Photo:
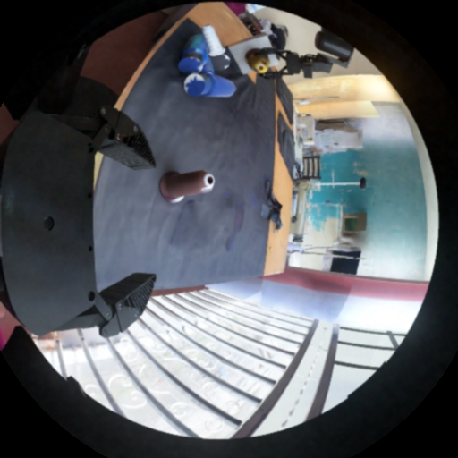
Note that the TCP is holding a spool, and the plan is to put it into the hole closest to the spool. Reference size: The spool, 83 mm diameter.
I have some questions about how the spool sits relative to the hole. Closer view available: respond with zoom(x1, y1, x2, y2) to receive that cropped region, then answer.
zoom(200, 20, 300, 120)
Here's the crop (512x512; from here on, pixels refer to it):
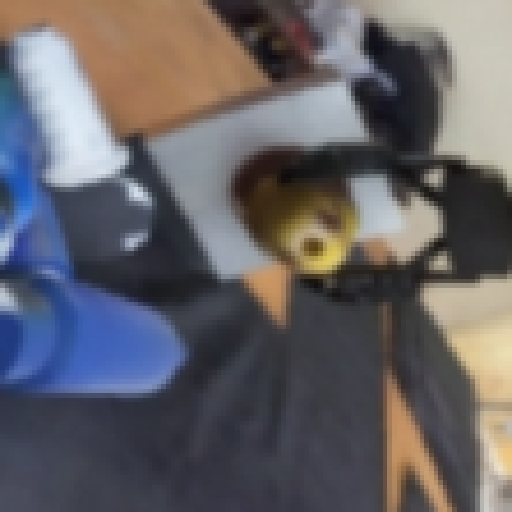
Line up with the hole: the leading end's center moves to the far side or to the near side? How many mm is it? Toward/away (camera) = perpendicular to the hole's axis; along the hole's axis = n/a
Can't tell exactly from this view: probably between 22.0 mm to the near side and 4.0 mm to the near side. A closer look or another angle would help.
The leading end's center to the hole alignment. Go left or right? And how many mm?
Unclear from this view: probably between 13.0 mm left and 3.0 mm right. I'd look again from closer, or from another side.
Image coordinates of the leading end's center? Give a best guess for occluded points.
(301,218)
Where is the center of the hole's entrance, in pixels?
(290,195)
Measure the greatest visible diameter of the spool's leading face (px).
113
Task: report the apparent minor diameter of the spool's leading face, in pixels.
93
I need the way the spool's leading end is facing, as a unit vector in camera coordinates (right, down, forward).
[0.05, -0.92, 0.39]
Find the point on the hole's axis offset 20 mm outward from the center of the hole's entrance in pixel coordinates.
(292,202)
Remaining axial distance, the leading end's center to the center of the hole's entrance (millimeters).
Hard to tell at this size: about 0 to 79 mm. A closer look would help.
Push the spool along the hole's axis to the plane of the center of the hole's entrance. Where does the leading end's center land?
(297,206)
